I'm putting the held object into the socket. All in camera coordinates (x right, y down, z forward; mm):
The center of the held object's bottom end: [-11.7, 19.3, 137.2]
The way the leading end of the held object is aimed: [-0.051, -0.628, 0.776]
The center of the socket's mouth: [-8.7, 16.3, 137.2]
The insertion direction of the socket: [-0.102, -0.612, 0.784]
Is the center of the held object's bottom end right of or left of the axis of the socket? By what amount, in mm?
3.1 mm left
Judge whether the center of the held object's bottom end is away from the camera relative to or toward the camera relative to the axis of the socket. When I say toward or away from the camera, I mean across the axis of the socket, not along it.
Away
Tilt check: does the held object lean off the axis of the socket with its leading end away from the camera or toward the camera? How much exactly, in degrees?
1 degree toward
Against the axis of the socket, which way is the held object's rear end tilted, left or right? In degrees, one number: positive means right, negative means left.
-3
